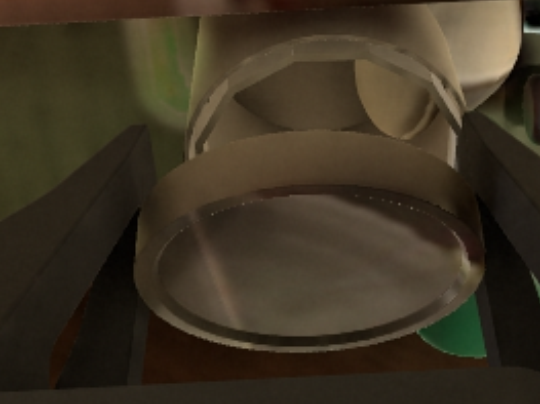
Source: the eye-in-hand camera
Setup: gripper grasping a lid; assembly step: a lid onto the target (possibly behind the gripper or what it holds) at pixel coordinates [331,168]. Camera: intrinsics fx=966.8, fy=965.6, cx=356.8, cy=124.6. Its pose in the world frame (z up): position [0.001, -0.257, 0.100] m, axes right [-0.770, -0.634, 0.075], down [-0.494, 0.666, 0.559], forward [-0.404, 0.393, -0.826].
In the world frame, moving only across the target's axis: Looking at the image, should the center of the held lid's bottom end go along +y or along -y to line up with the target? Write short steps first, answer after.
Move right ≈ 4.1 mm, along [-0.75, -0.66, 0.00]
Move farther from the camera ≈ 0.3 mm, along [-0.66, 0.75, 0.00]
y: 4.1 × -0.66 + 0.3 × 0.75 = -2.5 mm
Final answer: -y
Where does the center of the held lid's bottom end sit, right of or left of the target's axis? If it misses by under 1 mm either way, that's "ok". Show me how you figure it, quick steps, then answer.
Leading end at x=310, y=229, target at x=331, y=168
Gap along the axis ≈ 16.0 mm
Pushed straight on, it lands at x=307, y=168
Its miss has a component of 24.3 px left
Scale that way ≈ 5.86 px/mm
Offset = 24.3 / 5.86 = 4.1 mm
Final answer: Left
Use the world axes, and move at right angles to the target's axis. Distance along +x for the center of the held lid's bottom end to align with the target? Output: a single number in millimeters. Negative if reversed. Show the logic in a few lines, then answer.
Move right ≈ 4.1 mm, along [-0.75, -0.66, 0.00]
Move farther from the camera ≈ 0.3 mm, along [-0.66, 0.75, 0.00]
x: 4.1 × -0.75 + 0.3 × -0.66 = -3.3 mm
Final answer: -3.3
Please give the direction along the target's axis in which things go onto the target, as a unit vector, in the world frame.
[0.00, 0.00, -1.00]
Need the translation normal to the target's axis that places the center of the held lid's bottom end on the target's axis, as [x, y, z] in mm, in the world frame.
[-3.3, -2.5, 0.0]
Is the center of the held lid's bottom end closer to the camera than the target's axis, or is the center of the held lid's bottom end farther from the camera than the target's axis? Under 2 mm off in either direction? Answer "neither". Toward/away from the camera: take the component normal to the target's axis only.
neither
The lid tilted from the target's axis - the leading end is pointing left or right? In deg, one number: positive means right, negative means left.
1
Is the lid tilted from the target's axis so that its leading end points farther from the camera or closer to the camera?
Closer
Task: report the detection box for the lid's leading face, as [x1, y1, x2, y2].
[138, 129, 478, 305]
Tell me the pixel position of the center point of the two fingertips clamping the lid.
x=307, y=147
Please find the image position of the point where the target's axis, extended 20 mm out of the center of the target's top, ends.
x=338, y=245
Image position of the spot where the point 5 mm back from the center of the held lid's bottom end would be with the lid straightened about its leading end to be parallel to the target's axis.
x=311, y=250
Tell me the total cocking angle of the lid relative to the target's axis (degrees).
19°
